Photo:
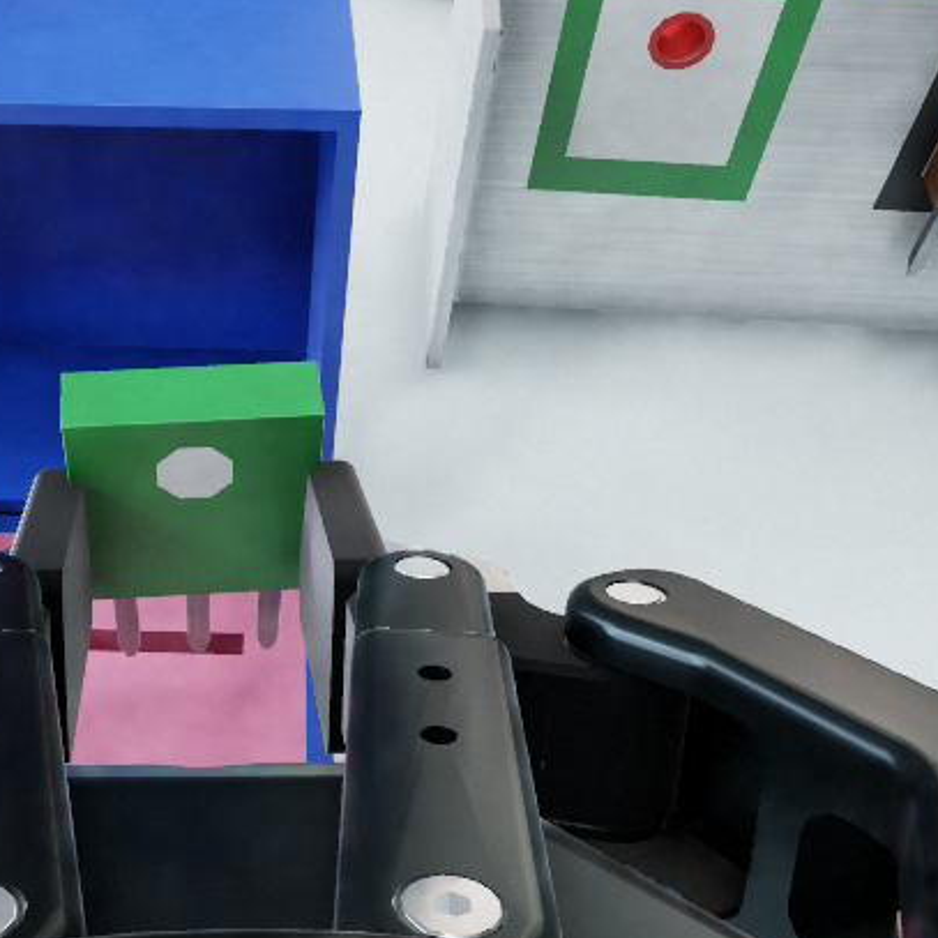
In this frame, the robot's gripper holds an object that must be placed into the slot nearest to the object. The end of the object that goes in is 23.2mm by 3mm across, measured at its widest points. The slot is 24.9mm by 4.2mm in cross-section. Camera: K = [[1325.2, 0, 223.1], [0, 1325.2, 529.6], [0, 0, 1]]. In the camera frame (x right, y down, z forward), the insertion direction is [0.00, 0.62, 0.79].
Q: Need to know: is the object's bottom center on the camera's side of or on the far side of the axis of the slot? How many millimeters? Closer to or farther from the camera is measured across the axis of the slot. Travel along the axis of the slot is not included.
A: camera's side, 6.9 mm
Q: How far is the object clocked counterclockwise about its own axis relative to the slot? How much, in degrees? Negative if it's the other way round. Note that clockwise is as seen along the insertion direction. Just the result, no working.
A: 6
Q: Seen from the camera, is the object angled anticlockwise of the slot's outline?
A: Yes
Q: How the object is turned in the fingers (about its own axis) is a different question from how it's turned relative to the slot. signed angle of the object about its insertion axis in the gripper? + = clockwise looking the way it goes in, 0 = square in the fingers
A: -3°
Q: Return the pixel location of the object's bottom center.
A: (199, 650)
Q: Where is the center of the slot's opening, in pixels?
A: (163, 642)
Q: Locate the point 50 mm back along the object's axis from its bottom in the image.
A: (192, 416)
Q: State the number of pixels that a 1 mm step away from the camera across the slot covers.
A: 5.4
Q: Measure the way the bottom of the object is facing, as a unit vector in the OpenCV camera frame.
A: [0.00, 0.62, 0.78]
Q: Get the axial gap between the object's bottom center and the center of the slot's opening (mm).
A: 8.0 mm
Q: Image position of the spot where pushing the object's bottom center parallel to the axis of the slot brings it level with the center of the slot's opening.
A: (199, 678)
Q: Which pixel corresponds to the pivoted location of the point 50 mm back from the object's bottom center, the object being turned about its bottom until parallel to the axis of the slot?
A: (193, 417)
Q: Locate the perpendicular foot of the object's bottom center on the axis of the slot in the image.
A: (161, 612)
